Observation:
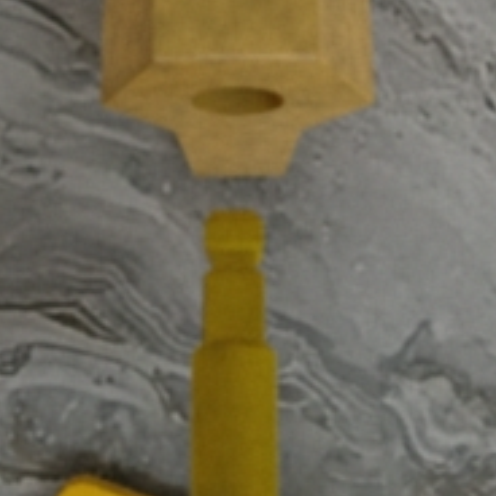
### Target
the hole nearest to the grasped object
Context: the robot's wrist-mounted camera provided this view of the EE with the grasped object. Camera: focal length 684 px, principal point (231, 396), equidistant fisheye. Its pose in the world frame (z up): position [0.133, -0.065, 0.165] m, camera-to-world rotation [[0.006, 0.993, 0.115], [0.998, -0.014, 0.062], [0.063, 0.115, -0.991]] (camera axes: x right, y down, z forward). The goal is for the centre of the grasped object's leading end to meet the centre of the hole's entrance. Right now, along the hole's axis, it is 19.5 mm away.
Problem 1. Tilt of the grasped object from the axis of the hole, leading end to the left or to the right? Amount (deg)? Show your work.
Leading end at (233, 217)
30 mm back along its center line: (234, 417)
If it were straight, that would be at (235, 417)
The difference has a component of 0.5 px to the left
At about 6.91 px/mm, that's 0.5 / 6.91 = 0.1 mm
Its back end leans asin(0.1 / 30) = 0° that way
=> 0°

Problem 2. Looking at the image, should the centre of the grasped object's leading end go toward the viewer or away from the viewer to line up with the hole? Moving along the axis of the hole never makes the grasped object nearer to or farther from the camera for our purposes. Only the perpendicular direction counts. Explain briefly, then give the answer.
Leading end at (233, 217), hole at (237, 101)
Gap along the axis ≈ 19.5 mm
Pushed straight in, it lands at (232, 94)
Its miss has a component of 7.5 px toward the viewer
Scale that way ≈ 1.97 px/mm
Offset = 7.5 / 1.97 = 3.8 mm
=> away

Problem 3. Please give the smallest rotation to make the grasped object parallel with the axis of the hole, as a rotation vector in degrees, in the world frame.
[0, 16, 1]

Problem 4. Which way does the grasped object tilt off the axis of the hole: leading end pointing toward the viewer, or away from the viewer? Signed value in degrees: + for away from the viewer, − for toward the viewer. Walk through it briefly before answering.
If it were straight, the grasped object would be seen about 82° from end-on
It's seen about 66° from end-on
Its back end leans 82 - 66 = 16° toward the viewer, so its leading end points away from the viewer
=> 16

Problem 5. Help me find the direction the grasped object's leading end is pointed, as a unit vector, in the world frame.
[-0.96, 0.02, -0.27]

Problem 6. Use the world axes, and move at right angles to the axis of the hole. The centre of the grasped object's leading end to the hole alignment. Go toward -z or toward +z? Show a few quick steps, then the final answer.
Move to the right ≈ 0.7 mm, along [0.00, 1.00, 0.07]
Move away from the viewer ≈ 3.8 mm, along [0.00, 0.07, -1.00]
z: 0.7 × 0.07 + 3.8 × -1.0 = -3.8 mm
=> -z

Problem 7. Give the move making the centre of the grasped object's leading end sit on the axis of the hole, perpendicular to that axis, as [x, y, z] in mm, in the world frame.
[0.0, 1.0, -3.8]
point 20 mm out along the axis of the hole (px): (238, 224)
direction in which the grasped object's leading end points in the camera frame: [0.00, -0.99, 0.16]
